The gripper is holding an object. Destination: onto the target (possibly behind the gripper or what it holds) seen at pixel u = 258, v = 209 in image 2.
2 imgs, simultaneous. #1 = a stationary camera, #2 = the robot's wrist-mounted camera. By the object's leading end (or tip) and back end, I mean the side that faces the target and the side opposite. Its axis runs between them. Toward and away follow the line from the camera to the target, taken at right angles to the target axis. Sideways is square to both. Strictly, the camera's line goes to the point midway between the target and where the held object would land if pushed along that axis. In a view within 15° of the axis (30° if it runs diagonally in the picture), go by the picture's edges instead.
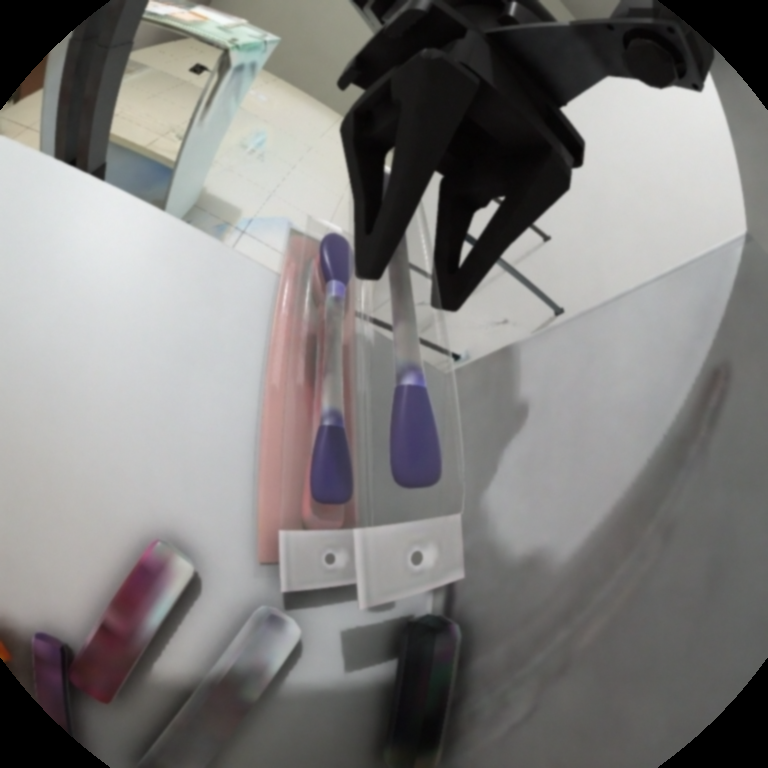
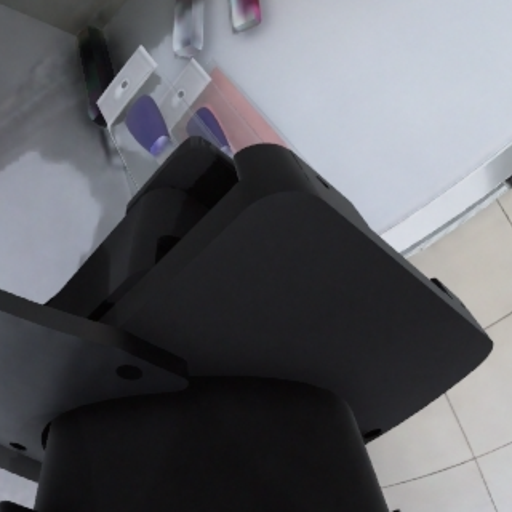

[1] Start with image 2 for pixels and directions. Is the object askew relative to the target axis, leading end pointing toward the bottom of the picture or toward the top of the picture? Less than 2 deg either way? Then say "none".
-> down
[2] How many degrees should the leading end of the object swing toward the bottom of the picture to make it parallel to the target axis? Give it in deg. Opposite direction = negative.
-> -5
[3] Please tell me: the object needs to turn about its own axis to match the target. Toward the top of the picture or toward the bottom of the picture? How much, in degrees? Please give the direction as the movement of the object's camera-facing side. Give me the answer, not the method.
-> down, 3 deg
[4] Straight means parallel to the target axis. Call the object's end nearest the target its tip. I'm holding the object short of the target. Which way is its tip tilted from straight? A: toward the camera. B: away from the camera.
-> B
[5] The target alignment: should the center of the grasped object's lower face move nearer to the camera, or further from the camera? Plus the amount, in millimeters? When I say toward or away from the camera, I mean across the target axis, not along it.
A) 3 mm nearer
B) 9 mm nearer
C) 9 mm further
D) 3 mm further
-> B
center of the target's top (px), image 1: x=339, y=339
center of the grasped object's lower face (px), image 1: x=395, y=323
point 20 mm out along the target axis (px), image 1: x=364, y=319
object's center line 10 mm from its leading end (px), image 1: x=412, y=311
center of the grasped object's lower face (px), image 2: x=195, y=189
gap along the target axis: 37 mm
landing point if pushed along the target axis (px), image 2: x=244, y=196
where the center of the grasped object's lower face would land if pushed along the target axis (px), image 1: x=342, y=359
